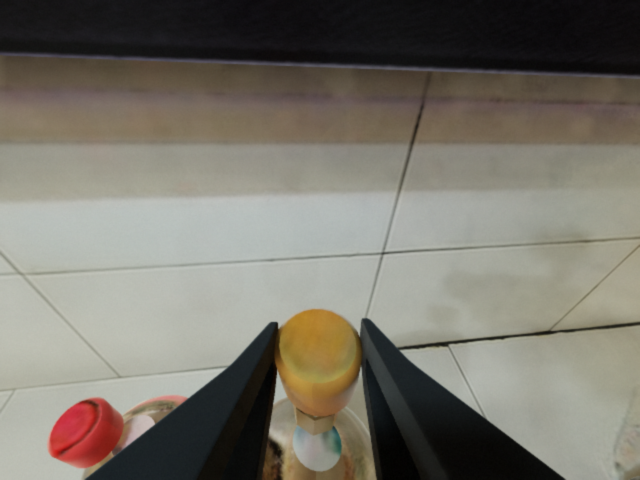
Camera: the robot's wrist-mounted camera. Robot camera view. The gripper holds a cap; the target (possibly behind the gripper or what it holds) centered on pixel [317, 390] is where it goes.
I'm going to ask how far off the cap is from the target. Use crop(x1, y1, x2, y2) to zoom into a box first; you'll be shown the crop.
crop(240, 270, 430, 460)
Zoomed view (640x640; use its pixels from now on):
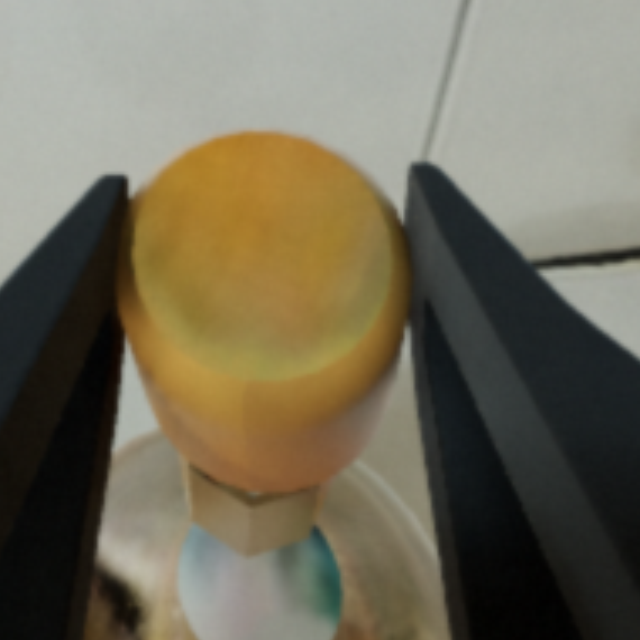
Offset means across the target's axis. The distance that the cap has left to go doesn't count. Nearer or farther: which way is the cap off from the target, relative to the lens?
Nearer
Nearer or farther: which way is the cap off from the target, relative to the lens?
Nearer
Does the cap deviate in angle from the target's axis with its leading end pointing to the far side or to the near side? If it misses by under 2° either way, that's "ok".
far side
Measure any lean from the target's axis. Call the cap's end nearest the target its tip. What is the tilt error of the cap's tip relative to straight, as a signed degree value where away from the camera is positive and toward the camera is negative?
+3.1°
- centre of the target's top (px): (262, 407)
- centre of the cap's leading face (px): (268, 346)
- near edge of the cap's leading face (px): (253, 494)
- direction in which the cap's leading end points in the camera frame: [-0.03, 0.72, 0.69]
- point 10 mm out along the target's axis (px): (264, 381)
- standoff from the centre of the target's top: 3.66 cm
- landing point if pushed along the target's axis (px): (257, 450)
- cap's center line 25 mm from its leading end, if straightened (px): (277, 248)
